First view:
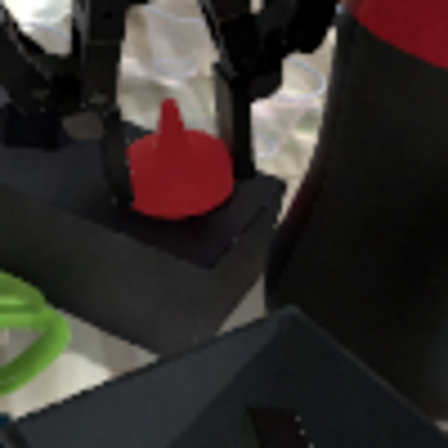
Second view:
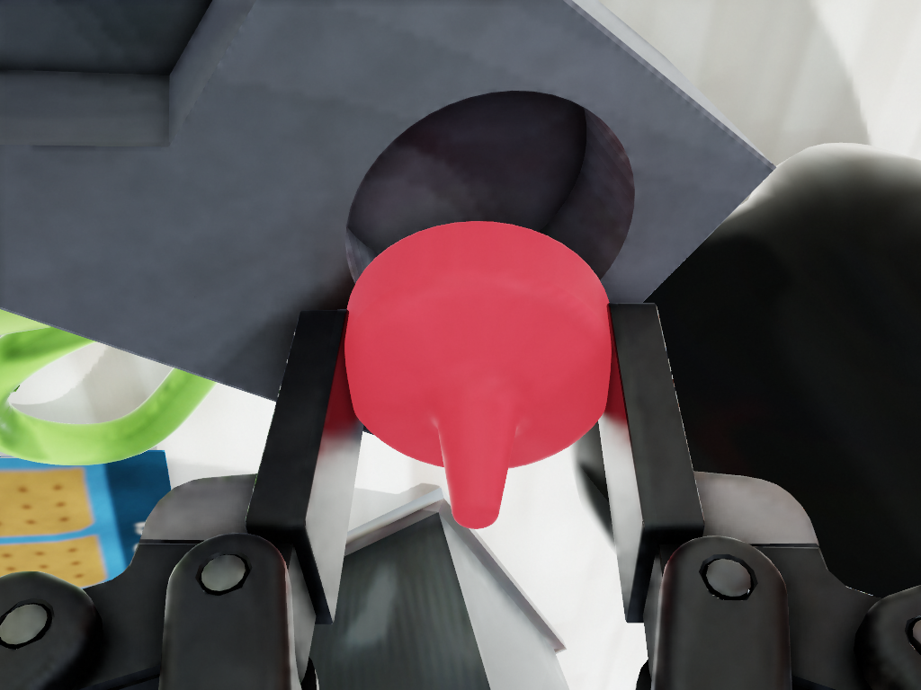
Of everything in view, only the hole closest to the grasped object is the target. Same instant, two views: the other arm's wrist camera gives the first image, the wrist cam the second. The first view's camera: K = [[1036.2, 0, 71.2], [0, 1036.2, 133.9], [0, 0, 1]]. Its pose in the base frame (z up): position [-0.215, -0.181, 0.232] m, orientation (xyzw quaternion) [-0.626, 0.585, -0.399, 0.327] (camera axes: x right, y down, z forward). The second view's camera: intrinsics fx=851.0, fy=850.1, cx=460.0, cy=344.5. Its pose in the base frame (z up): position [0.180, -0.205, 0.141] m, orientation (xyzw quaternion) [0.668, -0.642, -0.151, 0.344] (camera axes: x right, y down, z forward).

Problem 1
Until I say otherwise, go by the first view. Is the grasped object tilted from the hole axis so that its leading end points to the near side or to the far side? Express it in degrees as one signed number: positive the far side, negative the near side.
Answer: +5

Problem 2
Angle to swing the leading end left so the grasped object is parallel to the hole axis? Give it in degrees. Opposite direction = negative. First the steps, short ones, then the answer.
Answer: Leading end at [177, 185]
30 mm back along its center line: [169, 112]
If it were straight, that would be at [192, 109]
The difference has a component of 22.1 px left
At about 2.95 px/mm, that's 22.1 / 2.95 = 7.5 mm
Its rear end leans asin(7.5 / 30) = 14° that way, so its leading end points right
Final answer: +14

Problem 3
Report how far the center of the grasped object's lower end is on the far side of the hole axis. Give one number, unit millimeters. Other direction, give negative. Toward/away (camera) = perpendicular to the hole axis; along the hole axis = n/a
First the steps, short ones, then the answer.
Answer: The first view: leading end at [177, 185], hole at [177, 182]
The second view: leading end at [478, 329], hole at [494, 231]
Let g be the gap along the axis, d the offset away from the first view's camera, and s the offset to the right in the first view
s ≈ 0.4 mm
In the first view it looks -1.0 mm out along the axis: 0.87 g + 0.49 d = -1.0
In the second view it looks 12.1 mm out along the axis: 0.62 g - 0.6 d + 0.52 s = 12.1
Solving: g = 6.3 mm, d = -13.3 mm
Final answer: -13.3
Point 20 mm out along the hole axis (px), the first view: [186, 134]
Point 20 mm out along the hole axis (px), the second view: [535, 317]
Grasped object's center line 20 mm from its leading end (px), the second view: [476, 430]
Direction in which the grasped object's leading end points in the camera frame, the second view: [0.03, -0.68, 0.73]
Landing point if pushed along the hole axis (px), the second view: [467, 303]
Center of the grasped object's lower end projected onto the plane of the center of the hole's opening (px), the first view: [174, 200]
